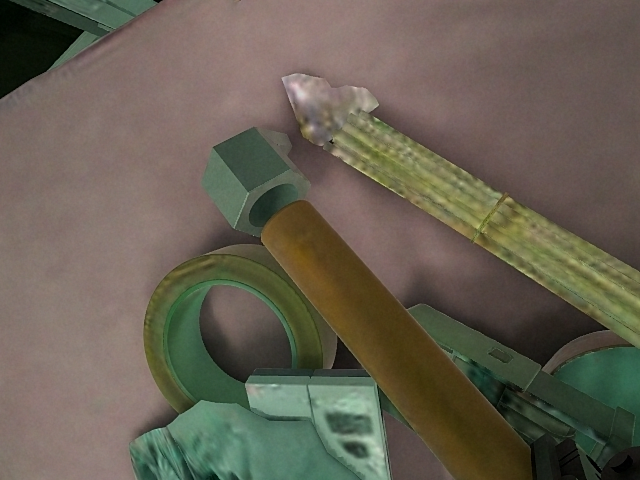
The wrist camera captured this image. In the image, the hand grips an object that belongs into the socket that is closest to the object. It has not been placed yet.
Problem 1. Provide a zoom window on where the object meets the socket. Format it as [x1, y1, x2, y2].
[150, 120, 460, 430]
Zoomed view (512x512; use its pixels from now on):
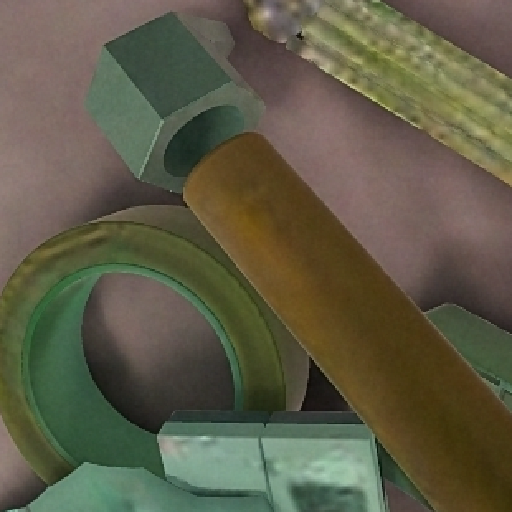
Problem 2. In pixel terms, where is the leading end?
(222, 166)
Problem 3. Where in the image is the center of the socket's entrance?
(205, 142)
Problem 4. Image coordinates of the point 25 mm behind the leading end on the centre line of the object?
(282, 236)
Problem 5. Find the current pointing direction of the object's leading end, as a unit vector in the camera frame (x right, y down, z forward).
[-0.62, -0.71, 0.32]
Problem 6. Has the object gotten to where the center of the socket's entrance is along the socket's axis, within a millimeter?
no
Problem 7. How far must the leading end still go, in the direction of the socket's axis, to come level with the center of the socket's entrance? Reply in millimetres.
16.0 mm
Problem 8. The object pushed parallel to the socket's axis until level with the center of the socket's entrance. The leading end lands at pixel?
(189, 125)
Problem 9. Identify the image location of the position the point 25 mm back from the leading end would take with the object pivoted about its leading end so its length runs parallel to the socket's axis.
(278, 235)
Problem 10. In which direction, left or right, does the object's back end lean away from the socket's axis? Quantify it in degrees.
1° right
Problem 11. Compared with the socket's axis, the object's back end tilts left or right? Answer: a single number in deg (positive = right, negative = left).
1
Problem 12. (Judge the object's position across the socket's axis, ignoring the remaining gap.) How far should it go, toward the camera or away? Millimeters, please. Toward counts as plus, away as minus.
-11.8 mm
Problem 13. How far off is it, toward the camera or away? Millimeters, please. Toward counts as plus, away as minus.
+11.8 mm
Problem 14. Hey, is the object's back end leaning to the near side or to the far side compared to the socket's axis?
far side
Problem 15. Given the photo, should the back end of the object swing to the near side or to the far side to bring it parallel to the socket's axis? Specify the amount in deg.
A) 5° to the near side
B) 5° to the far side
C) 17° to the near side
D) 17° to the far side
A
